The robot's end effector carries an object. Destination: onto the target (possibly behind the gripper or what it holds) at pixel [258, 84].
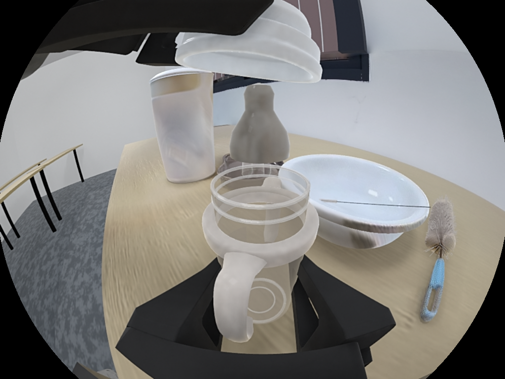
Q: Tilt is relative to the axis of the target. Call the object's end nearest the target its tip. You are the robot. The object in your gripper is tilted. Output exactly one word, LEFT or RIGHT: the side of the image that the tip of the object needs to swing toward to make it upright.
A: RIGHT
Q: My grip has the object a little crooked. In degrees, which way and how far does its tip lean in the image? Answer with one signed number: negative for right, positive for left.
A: 9.7°
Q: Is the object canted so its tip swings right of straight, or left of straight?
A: Left
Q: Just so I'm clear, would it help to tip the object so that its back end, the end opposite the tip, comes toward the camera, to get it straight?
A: No
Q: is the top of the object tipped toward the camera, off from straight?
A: yes
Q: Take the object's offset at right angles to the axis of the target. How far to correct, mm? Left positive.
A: -4 mm
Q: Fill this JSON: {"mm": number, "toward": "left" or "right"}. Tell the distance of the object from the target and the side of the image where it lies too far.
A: {"mm": 4, "toward": "left"}
